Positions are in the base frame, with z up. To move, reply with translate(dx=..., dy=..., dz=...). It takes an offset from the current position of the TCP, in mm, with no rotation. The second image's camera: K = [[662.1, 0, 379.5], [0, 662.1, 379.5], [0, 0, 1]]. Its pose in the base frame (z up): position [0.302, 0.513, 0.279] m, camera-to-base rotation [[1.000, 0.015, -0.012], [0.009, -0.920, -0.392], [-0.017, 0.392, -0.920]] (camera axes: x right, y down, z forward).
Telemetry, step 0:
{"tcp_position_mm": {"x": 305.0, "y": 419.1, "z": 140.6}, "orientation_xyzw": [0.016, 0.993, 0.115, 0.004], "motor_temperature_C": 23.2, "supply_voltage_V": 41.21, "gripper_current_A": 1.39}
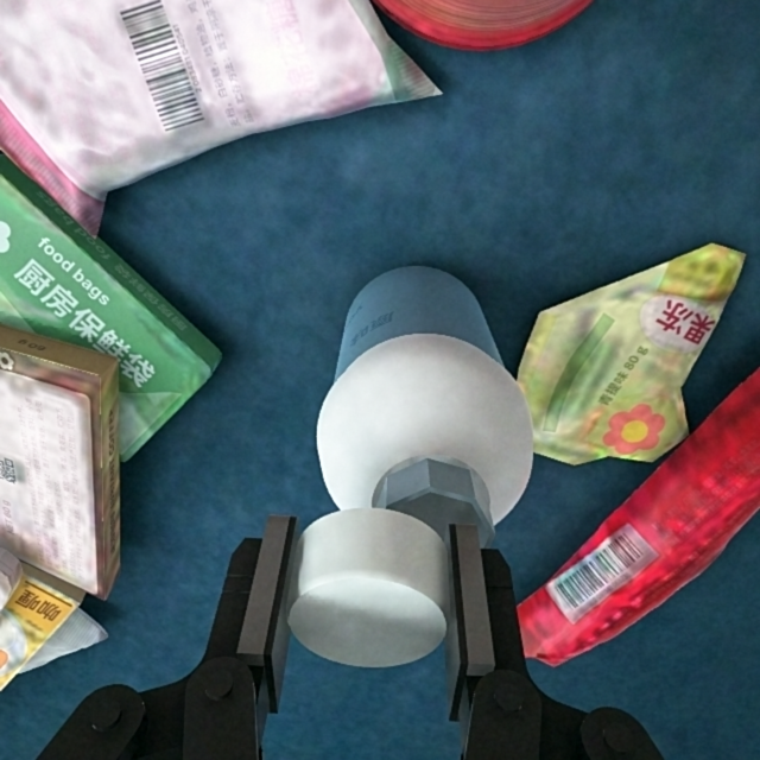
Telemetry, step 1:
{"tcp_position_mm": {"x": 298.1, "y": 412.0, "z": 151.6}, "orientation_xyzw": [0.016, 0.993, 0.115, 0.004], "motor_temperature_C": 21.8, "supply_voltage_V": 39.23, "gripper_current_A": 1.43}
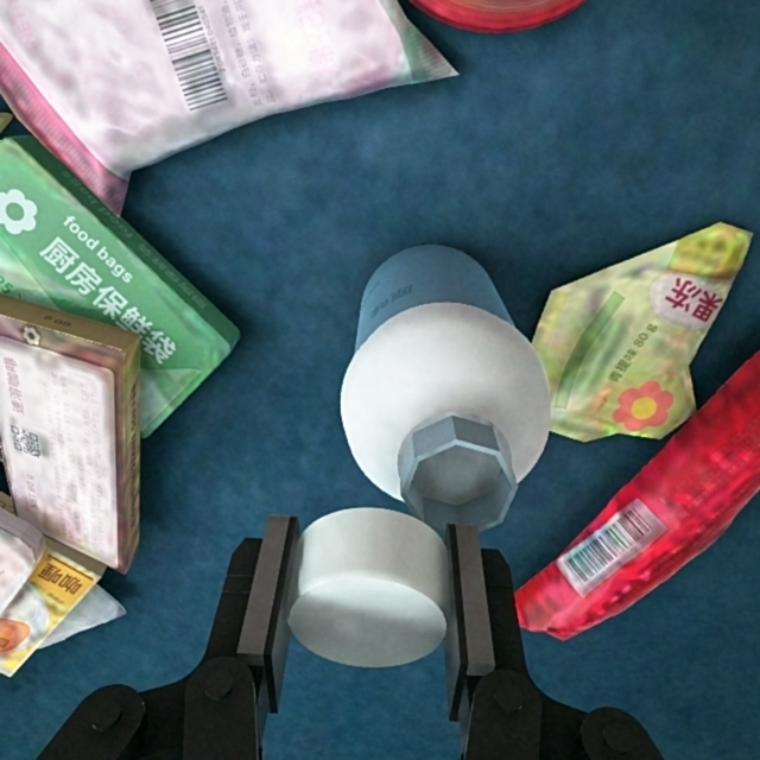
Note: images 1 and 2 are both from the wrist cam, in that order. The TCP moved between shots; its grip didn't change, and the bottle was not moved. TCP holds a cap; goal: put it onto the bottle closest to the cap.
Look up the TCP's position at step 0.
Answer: {"x": 305.0, "y": 419.1, "z": 140.6}

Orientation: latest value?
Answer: [0.016, 0.993, 0.115, 0.004]

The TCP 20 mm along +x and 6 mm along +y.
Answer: translate(dx=20.0, dy=6.0, dz=0.0)
